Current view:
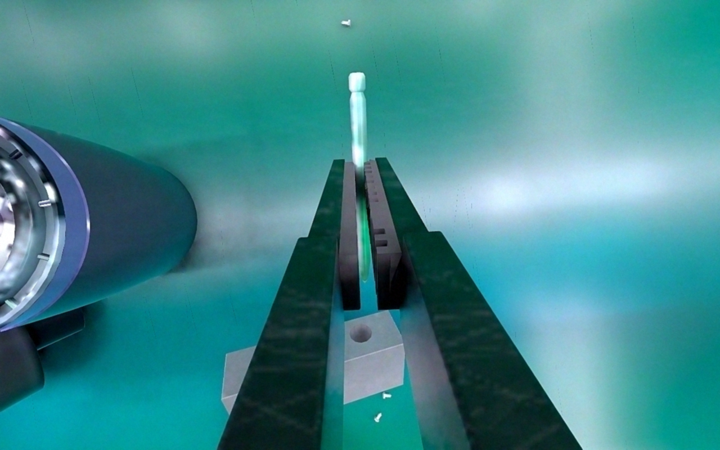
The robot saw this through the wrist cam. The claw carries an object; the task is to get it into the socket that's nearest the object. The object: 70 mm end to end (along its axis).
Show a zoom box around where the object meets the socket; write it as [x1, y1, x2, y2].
[270, 210, 480, 420]
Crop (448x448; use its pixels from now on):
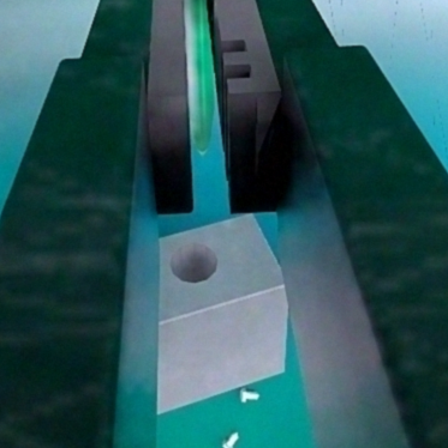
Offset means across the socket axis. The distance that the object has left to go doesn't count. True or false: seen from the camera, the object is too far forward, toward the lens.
True
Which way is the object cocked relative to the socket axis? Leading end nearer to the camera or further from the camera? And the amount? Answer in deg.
Nearer, 10 degrees
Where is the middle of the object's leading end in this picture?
x=202, y=157
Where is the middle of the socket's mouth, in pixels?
x=193, y=262
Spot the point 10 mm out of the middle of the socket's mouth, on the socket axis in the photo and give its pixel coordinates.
x=191, y=227
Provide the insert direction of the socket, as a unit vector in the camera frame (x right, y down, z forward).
[0.04, 0.86, 0.52]
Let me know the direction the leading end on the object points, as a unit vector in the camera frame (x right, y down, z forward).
[0.04, 0.94, 0.35]
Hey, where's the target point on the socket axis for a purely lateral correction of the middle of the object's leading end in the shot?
x=187, y=155
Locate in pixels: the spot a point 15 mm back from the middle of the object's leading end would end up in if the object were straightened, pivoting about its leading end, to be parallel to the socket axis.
x=199, y=88
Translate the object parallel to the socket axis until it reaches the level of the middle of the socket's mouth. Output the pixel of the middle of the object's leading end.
x=207, y=264
